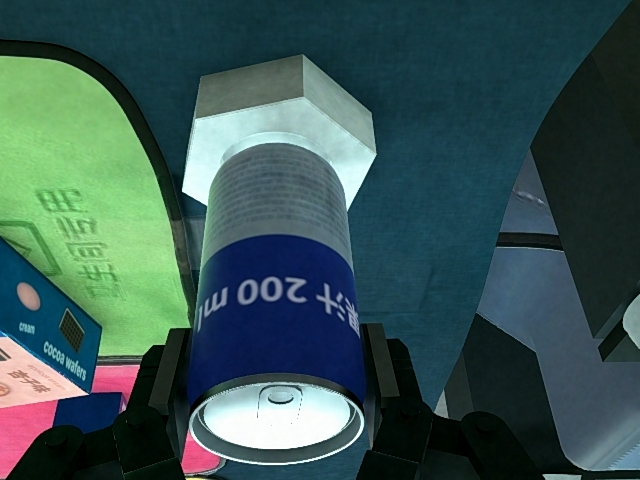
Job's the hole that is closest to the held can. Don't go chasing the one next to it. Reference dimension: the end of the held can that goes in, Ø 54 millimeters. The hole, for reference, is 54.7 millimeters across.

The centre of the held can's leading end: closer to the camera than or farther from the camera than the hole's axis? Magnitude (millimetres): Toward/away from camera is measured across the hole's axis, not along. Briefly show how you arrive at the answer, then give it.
Leading end at x=277, y=187, hole at x=276, y=174
Gap along the axis ≈ 34.5 mm
Pushed straight in, it lands at x=278, y=128
Its miss has a component of 45.7 px closer to the camera
Scale that way ≈ 1.57 px/mm
Offset = 45.7 / 1.57 = 29.1 mm
Answer: Closer, 29.1 mm
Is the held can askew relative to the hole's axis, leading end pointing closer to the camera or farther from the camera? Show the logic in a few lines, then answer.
Leading end at x=277, y=187
50 mm back along its center line: x=277, y=283
If it were straight, that would be at x=276, y=292
The difference has a component of 8.0 px closer to the camera
At about 1.54 px/mm, that's 8.0 / 1.54 = 5.2 mm
Its rear end leans asin(5.2 / 50) = 6° that way, so its leading end points farther from the camera
Answer: Farther
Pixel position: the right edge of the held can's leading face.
x=336, y=188
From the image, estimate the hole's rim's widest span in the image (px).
115 px
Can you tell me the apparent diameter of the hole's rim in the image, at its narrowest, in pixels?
79 px
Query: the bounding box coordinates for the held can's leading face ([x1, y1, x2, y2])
[218, 140, 335, 228]
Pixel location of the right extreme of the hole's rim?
x=334, y=175
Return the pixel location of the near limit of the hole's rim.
x=277, y=131
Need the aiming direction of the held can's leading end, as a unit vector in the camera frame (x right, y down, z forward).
[-0.04, -0.73, 0.68]
